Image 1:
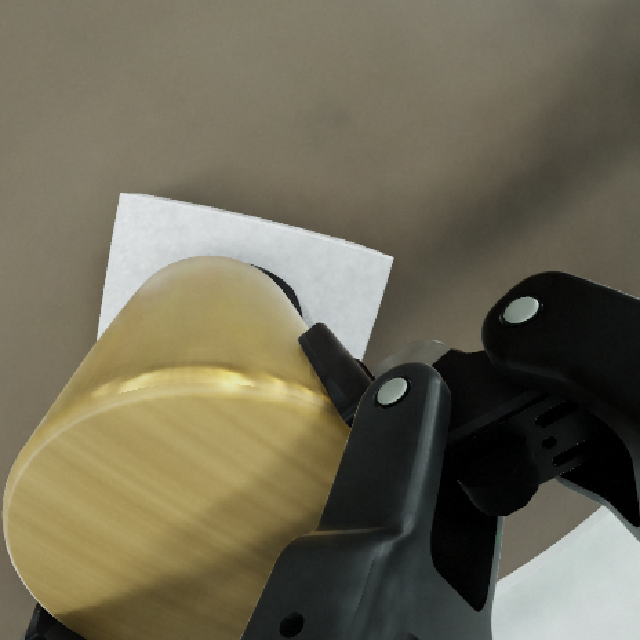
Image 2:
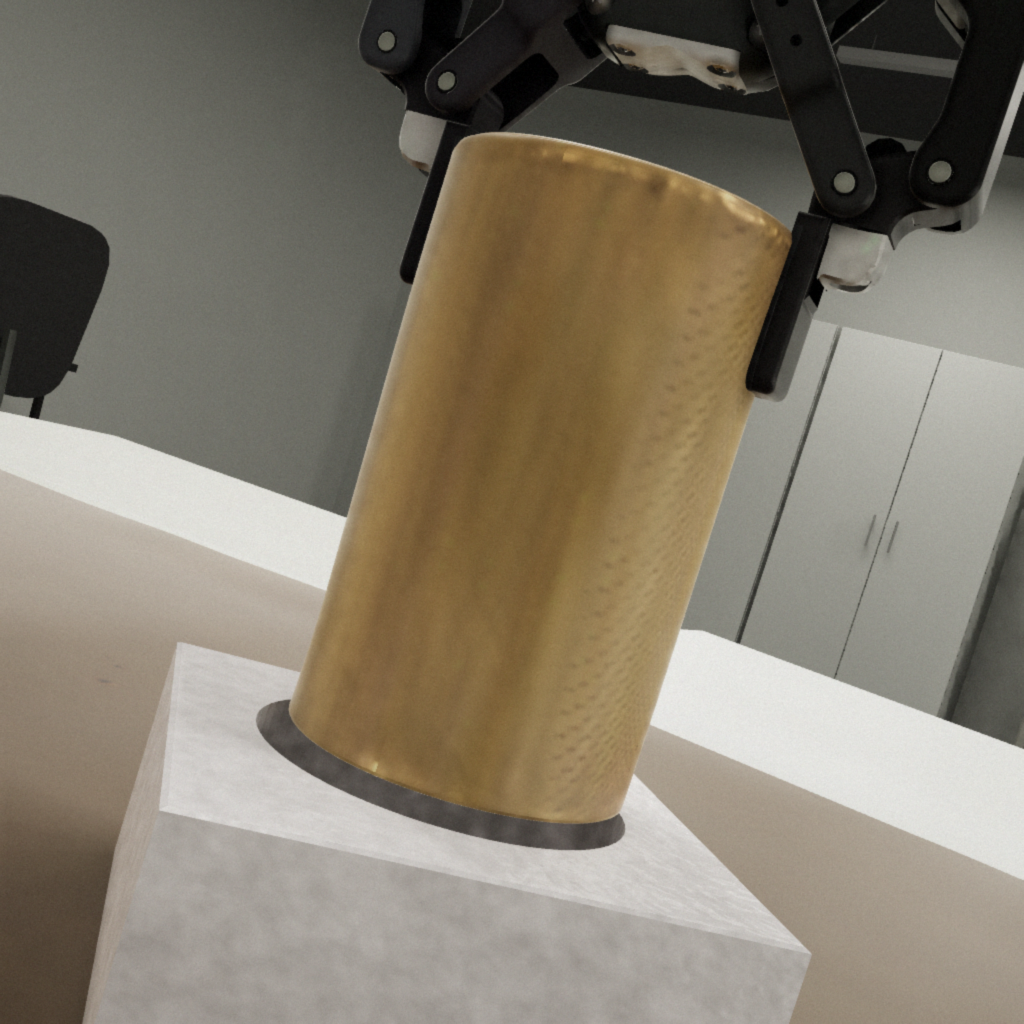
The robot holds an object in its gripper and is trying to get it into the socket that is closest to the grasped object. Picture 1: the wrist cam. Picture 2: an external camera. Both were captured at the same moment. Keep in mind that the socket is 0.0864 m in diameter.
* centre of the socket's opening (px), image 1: [223, 353]
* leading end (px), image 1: [210, 343]
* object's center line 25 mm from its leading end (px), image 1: [209, 363]
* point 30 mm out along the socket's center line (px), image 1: [224, 379]
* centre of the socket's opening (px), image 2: [442, 767]
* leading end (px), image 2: [454, 754]
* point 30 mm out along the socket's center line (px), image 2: [482, 639]
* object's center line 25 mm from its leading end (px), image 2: [487, 651]
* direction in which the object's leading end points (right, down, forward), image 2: [-0.30, 0.95, 0.07]
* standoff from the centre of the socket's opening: 0.0015 m
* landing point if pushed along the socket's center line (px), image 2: [452, 761]
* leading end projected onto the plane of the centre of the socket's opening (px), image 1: [210, 342]

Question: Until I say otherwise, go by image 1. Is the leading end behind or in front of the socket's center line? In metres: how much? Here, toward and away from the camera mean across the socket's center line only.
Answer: in front, 0.0053 m

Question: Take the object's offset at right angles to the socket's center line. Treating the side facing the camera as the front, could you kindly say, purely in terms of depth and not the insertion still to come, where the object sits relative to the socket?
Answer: In front of it

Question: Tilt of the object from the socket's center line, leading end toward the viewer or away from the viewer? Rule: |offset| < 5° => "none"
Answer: none

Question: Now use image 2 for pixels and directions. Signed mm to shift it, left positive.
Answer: 1.9 mm

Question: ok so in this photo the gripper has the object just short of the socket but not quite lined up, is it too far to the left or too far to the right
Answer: too far to the right

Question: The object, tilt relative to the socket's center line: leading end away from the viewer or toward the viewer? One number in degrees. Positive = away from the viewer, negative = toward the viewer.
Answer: +0.9
